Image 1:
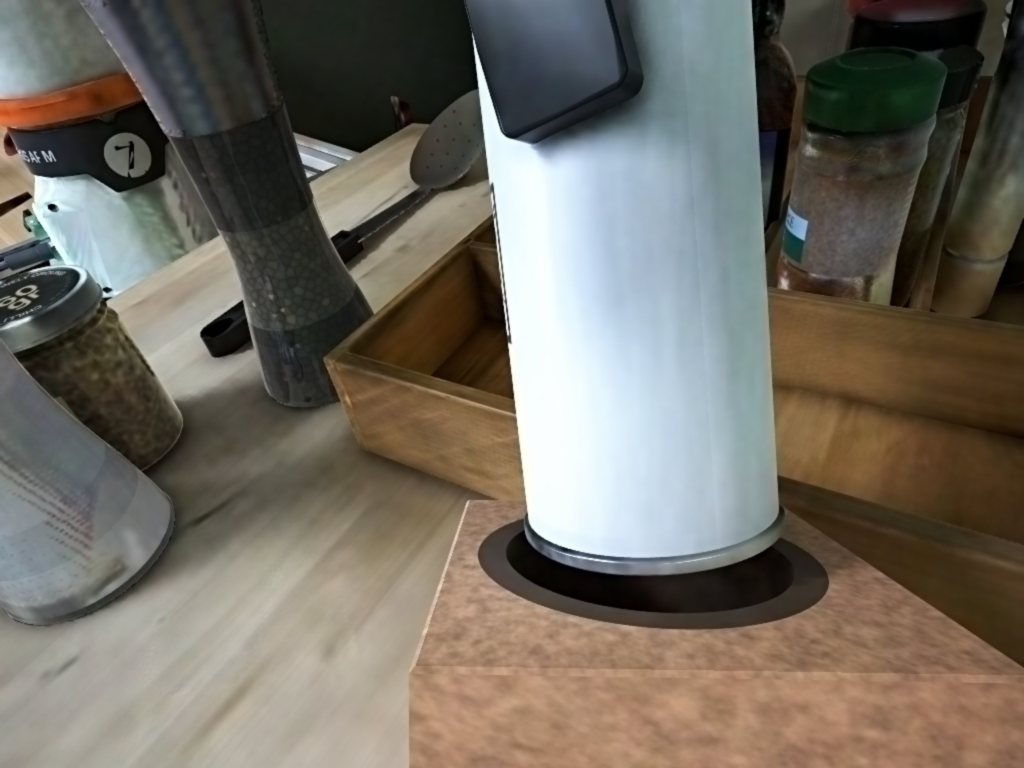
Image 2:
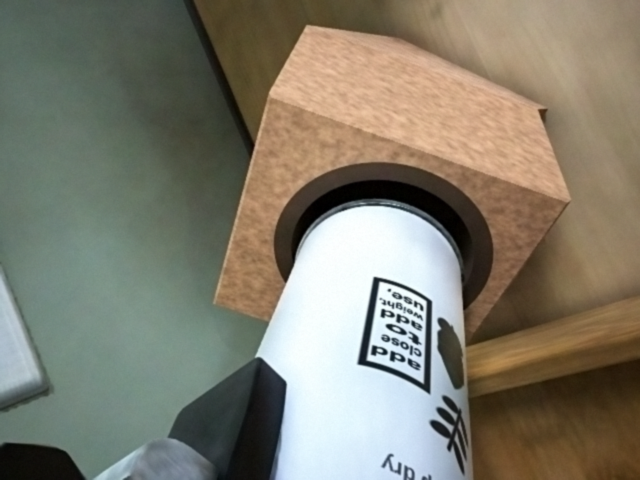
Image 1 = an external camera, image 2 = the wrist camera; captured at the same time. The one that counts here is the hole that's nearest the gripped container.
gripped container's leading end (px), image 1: [649, 519]
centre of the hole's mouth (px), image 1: [644, 552]
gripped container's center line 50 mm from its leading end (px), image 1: [628, 273]
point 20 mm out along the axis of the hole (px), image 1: [646, 457]
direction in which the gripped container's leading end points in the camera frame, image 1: [0.11, 0.98, 0.15]
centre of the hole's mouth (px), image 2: [380, 258]
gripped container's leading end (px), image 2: [377, 274]
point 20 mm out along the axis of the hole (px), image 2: [375, 301]
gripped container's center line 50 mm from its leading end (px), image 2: [357, 390]
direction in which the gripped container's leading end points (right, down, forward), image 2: [0.18, -0.48, 0.86]
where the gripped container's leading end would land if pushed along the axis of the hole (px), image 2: [379, 260]
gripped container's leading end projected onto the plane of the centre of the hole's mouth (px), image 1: [648, 552]
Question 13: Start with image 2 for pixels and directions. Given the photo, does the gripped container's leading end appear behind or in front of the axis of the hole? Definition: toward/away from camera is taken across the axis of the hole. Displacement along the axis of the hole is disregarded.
behind
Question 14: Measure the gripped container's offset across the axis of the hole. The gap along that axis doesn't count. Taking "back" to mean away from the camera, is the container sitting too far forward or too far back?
too far back
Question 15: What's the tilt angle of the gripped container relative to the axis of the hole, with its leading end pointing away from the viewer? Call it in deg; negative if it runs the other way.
7.7
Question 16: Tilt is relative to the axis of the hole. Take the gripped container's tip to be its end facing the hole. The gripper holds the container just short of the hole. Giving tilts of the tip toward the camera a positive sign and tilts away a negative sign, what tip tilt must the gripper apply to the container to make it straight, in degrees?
+7.7°
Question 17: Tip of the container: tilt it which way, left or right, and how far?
2.1° to the left
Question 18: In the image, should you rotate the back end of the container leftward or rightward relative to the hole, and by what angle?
Rightward, 2.1°
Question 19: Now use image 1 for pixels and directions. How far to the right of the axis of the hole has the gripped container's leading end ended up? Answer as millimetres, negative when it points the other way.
0.9
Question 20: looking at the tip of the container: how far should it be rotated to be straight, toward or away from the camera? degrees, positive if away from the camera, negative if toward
-5.4°
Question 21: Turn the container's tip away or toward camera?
toward
